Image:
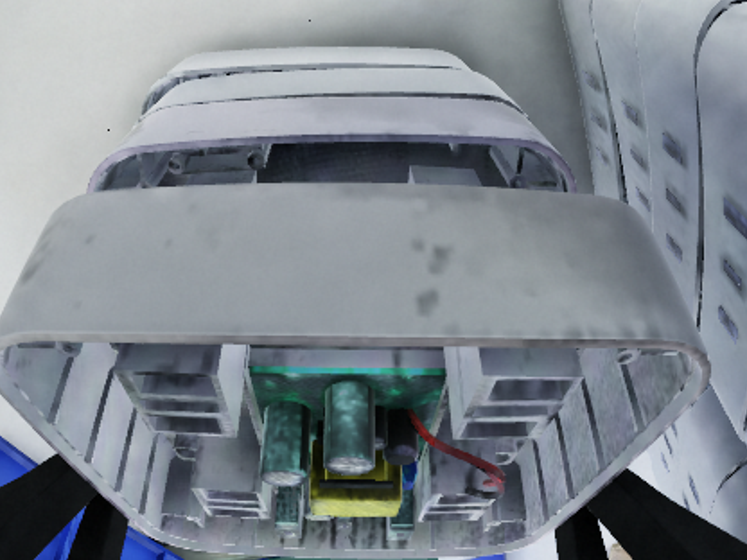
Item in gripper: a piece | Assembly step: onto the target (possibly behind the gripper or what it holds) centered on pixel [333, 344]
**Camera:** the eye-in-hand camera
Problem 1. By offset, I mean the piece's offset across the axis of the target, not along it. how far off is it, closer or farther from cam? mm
closer, 4 mm
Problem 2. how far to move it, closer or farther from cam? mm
farther, 4 mm
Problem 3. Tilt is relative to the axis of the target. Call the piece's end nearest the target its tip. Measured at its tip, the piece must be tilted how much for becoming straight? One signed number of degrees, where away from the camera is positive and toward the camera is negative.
+13°
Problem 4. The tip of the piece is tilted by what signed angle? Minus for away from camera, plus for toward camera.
+13°
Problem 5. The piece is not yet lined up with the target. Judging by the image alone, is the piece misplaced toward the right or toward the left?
Toward the right
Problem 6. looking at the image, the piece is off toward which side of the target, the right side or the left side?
the right side
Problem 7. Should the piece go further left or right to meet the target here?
left
